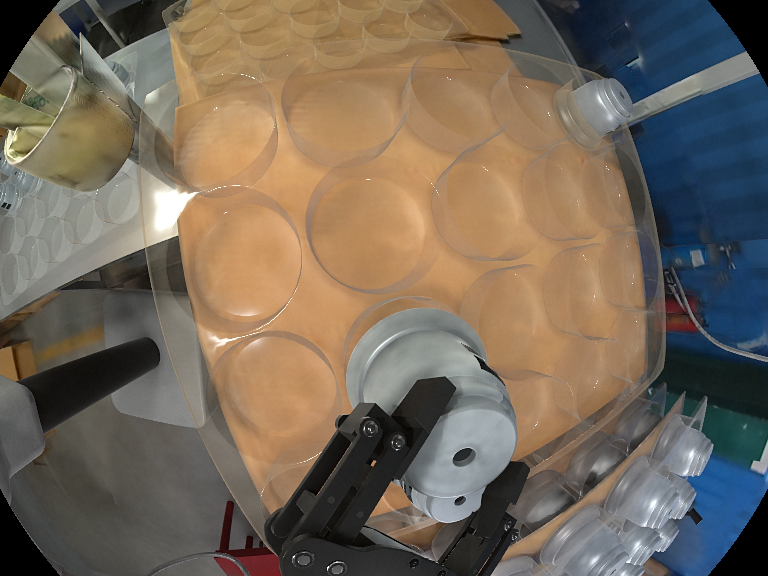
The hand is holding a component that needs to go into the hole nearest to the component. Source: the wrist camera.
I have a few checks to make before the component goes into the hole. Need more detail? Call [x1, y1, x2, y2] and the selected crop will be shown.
[290, 150, 620, 480]
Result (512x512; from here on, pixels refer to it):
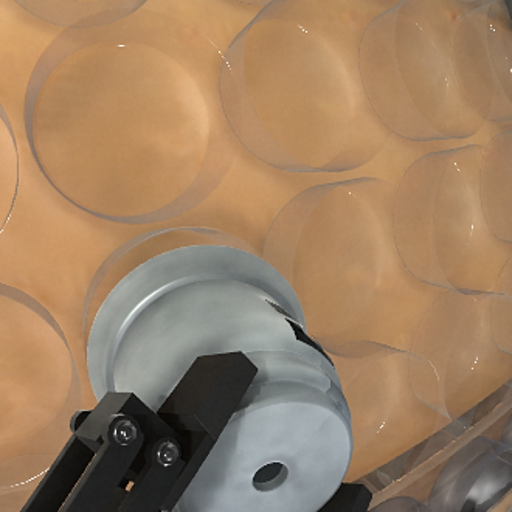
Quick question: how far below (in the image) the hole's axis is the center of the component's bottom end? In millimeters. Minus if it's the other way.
0.1
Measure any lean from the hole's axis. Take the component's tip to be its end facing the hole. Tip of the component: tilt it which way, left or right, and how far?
5.7° to the left
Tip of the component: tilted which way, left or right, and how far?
5.7° to the right
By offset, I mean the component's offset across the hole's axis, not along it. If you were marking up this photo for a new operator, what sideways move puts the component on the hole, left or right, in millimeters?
Right, 5.5 mm
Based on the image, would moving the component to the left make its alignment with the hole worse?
Yes
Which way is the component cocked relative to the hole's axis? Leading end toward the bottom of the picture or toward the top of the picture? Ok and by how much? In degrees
5.5° up
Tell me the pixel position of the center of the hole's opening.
[193, 335]
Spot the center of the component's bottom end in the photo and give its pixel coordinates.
[200, 354]
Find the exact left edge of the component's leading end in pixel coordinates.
[87, 357]
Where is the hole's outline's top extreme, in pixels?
[194, 226]
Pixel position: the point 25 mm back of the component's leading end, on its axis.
[215, 381]
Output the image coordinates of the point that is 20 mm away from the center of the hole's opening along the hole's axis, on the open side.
[207, 347]
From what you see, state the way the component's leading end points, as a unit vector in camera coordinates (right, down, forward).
[-0.11, -0.12, 0.99]
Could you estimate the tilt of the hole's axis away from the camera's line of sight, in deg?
24.2
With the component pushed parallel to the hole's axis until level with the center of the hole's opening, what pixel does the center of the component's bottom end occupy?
[181, 336]
